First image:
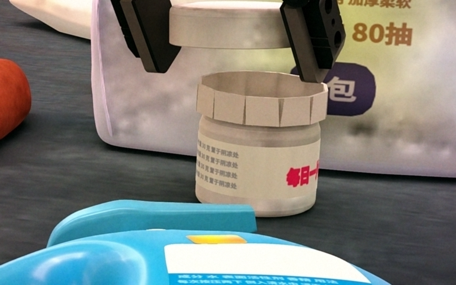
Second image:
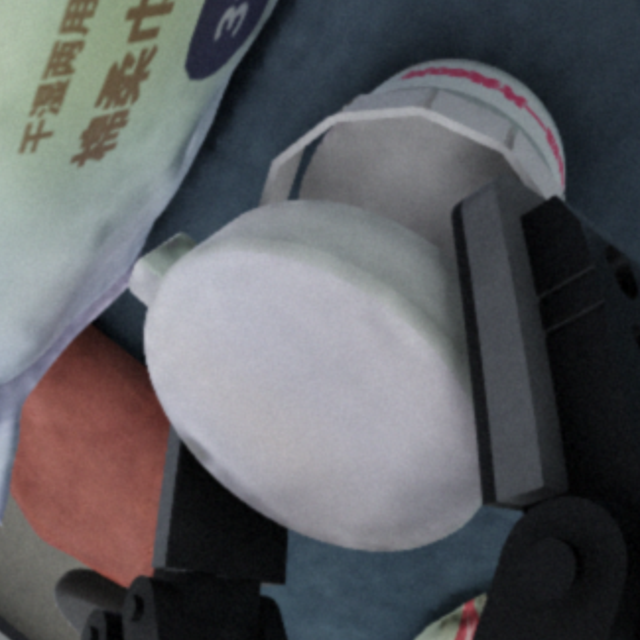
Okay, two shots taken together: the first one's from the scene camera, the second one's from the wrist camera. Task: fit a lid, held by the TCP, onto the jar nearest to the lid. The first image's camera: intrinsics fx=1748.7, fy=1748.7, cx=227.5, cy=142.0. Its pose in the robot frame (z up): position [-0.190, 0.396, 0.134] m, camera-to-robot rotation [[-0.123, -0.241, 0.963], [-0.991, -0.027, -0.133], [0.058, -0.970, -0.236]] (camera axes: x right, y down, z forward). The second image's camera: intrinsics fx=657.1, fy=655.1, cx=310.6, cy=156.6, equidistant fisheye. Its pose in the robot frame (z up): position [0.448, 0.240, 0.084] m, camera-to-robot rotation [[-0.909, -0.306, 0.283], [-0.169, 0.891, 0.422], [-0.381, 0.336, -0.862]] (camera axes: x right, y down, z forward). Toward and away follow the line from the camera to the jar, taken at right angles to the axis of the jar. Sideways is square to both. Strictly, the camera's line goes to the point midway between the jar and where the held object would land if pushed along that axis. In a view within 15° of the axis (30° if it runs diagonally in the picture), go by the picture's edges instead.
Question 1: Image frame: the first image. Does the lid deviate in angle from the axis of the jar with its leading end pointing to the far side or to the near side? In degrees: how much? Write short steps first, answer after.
If it were straight, the lid would be seen about 80° from end-on
It's seen about 85° from end-on
Its rear end leans 85 - 80 = 5° to the far side, so its leading end points to the near side
=> Near side, 5°
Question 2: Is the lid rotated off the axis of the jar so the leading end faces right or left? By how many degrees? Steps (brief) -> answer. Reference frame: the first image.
Leading end at (238, 43)
10 mm back along its center line: (238, 17)
If it were straight, that would be at (239, 17)
The difference has a component of 1.4 px left
At about 2.63 px/mm, that's 1.4 / 2.63 = 0.5 mm
Its rear end leans asin(0.5 / 10) = 3° that way, so its leading end points right
=> Right, 3°
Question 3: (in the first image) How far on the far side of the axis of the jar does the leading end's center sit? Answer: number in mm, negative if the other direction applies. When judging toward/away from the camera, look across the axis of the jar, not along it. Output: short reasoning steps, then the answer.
The first image: leading end at (238, 43), jar at (262, 84)
The second image: leading end at (343, 364), jar at (400, 264)
Let g be the gap along the axis, d the offset away from the first image's camera, and s the offset to the right in the first image
s ≈ -10.3 mm
In the first image it looks 14.8 mm out along the axis: 0.98 g + 0.2 d = 14.8
In the second image it looks 0.0 mm across the axis (right is positive): -1.0 d - 0.04 s = 0.0
Solving: g = 15.0 mm, d = 0.4 mm
=> +0.4
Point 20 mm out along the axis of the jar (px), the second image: (359, 337)
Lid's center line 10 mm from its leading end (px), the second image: (310, 406)
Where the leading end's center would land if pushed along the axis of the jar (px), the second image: (374, 310)
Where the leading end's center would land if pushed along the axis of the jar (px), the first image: (235, 82)
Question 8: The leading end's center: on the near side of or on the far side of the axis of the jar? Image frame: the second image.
Far side
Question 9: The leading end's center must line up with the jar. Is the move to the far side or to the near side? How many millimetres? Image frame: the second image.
Near side, 10.3 mm
